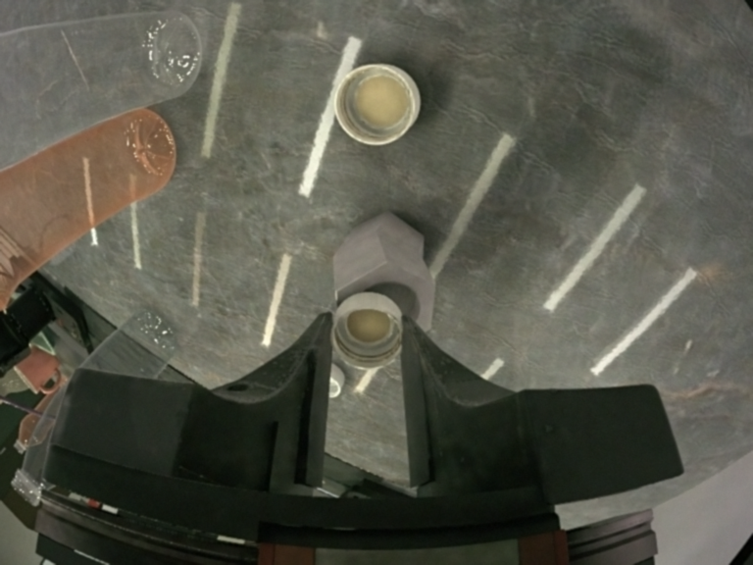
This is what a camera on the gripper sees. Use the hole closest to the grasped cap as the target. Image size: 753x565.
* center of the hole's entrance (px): (386, 311)
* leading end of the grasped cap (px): (368, 322)
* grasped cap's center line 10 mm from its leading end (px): (368, 334)
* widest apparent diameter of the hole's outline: 70 px
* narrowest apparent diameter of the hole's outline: 56 px
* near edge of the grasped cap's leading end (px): (361, 291)
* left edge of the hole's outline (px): (352, 319)
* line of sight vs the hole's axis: 36 deg
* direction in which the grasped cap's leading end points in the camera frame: [0.00, -0.40, 0.92]
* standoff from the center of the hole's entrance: 4.4 mm
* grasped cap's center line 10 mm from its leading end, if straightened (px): (371, 336)
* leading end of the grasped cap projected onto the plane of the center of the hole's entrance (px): (367, 316)

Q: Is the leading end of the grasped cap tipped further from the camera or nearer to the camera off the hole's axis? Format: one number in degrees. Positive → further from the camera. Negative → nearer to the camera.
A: 8

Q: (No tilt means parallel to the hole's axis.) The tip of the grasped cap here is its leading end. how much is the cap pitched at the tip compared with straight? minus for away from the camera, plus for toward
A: -8°

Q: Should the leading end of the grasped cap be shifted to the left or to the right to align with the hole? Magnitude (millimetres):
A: right, 8.5 mm

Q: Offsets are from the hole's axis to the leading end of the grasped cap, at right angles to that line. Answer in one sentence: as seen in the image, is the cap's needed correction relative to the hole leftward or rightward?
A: Its needed correction is rightward.

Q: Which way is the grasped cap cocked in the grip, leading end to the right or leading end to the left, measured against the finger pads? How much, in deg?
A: 0 deg
